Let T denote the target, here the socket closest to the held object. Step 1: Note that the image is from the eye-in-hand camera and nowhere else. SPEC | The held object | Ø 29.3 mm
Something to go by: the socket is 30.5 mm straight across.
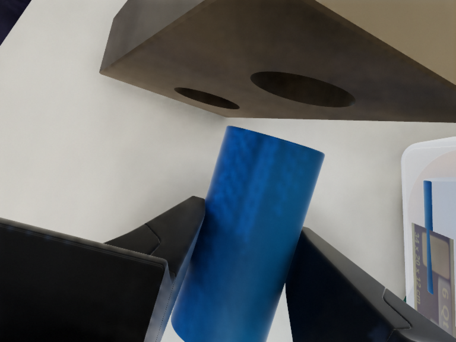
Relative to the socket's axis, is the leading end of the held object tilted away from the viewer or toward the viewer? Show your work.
If it were straight, the held object would be seen about 84° from end-on
It's seen about 88° from end-on
Its back end leans 88 - 84 = 4° away from the viewer, so its leading end points toward the viewer
Answer: toward
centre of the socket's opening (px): (301,90)
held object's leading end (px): (275,139)
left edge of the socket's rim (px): (250,78)
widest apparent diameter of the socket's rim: 108 px
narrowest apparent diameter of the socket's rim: 26 px
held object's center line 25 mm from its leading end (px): (250,221)
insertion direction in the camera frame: [0.26, -0.96, -0.02]
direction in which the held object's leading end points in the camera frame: [0.28, -0.96, -0.08]
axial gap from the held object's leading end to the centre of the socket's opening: 15.3 mm
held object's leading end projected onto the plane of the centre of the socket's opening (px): (289,88)
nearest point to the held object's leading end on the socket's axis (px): (287,142)
